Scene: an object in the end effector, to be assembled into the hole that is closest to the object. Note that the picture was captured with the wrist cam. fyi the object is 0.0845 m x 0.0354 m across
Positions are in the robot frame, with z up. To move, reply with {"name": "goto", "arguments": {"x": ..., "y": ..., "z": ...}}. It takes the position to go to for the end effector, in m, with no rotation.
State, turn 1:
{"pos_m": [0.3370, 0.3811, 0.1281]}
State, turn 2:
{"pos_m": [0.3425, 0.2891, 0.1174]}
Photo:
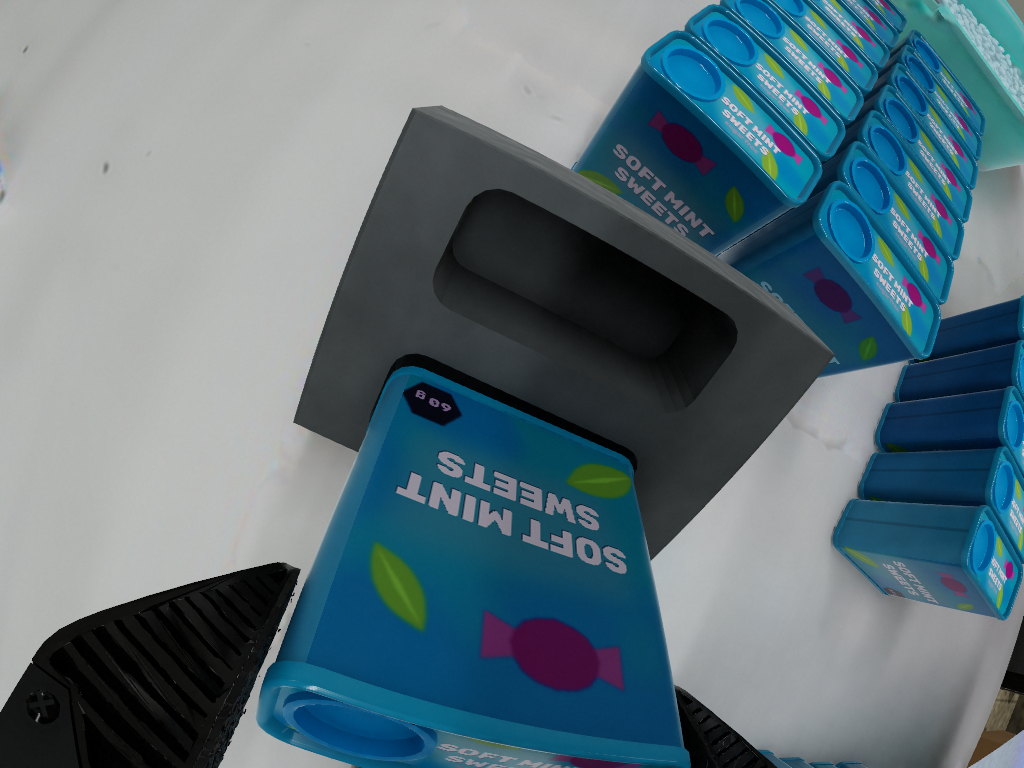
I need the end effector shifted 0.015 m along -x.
{"name": "goto", "arguments": {"x": 0.3275, "y": 0.2891, "z": 0.1174}}
